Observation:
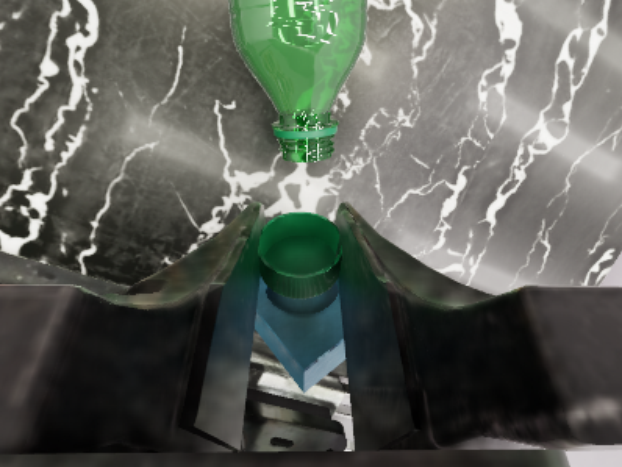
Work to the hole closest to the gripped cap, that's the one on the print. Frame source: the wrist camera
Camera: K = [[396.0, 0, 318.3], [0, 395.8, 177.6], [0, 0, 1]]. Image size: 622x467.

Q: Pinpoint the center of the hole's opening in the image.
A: (302, 282)

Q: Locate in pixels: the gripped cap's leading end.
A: (300, 265)

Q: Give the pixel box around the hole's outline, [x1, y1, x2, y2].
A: [264, 253, 339, 315]

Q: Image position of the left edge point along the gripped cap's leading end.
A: (259, 265)

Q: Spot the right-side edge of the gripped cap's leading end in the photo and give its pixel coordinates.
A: (340, 265)

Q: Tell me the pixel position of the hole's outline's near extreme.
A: (302, 315)

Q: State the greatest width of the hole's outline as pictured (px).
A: 75 px

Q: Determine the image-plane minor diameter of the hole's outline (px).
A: 61 px

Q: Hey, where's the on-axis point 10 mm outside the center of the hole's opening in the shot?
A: (302, 267)

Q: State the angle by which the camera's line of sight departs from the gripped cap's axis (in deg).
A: 38°

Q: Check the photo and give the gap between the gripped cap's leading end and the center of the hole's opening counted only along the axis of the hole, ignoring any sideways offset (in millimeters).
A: 35 mm

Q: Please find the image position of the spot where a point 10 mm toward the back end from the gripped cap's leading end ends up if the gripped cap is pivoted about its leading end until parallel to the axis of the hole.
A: (300, 246)

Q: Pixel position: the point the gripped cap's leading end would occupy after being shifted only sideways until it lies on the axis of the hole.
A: (302, 226)

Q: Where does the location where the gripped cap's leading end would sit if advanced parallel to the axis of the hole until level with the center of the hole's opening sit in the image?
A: (300, 321)

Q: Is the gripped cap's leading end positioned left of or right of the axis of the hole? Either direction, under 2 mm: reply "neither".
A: neither

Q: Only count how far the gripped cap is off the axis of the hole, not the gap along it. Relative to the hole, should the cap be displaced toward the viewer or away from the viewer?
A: Away from the viewer

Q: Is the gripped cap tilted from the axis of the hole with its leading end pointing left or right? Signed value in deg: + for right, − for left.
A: -1
